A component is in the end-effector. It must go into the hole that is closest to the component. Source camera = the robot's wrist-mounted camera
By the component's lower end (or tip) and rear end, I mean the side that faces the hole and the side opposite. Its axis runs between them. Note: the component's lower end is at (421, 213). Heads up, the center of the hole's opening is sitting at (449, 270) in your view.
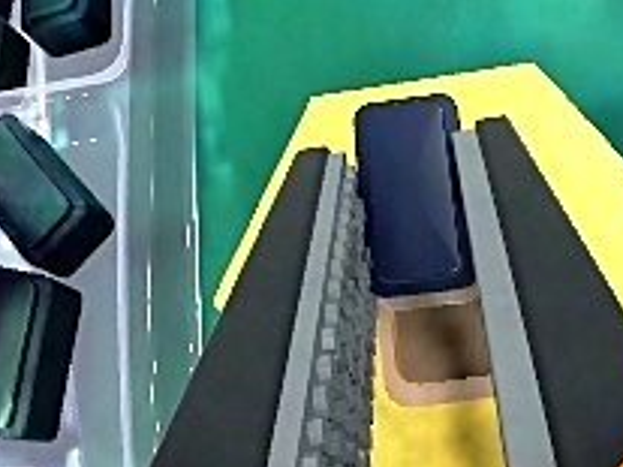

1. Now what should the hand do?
Move the component 3.7 mm right and 8.2 mm down in the image. Then slide it straight in.

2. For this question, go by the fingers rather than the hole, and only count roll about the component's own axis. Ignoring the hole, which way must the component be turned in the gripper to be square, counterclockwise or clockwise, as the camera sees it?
It must be turned counterclockwise in the gripper.

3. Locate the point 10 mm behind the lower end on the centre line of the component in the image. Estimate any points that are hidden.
(414, 193)

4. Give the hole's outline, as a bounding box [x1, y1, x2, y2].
[374, 159, 529, 387]

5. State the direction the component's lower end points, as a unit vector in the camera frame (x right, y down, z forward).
[0.16, 0.40, 0.90]

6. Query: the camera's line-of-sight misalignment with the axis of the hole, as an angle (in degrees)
12

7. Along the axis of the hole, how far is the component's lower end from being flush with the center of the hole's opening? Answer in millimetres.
Hard to tell when looking along the axis: probably 0 to 9 mm. A look from the side would help.

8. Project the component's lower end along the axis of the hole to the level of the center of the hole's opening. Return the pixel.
(422, 216)

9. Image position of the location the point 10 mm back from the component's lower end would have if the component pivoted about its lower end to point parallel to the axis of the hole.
(415, 193)

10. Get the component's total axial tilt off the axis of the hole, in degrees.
1
